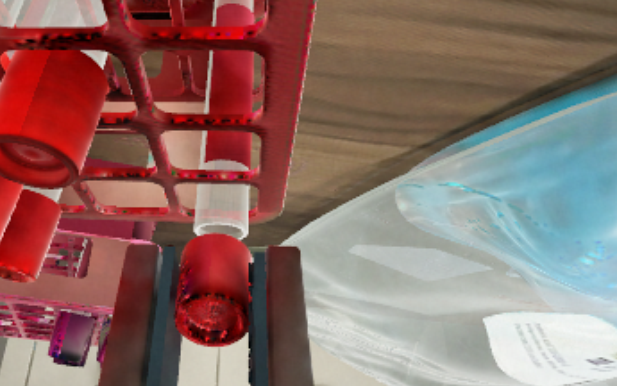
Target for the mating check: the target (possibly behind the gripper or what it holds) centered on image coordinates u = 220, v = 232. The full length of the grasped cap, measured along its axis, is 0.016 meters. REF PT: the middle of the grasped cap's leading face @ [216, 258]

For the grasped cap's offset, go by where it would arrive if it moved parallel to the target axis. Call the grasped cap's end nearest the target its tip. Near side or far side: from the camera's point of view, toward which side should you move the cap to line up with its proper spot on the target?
Near side
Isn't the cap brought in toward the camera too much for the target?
No
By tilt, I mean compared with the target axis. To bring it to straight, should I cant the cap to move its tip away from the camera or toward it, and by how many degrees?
Tip toward the camera, 28°
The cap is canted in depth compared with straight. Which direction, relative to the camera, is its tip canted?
Away from the camera
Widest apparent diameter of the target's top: 55 px
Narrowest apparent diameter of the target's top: 20 px
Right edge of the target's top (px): [248, 234]
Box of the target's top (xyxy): [193, 222, 248, 242]
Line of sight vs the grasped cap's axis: 44 degrees
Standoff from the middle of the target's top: 4.9 mm
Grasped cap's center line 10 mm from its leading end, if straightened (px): [213, 308]
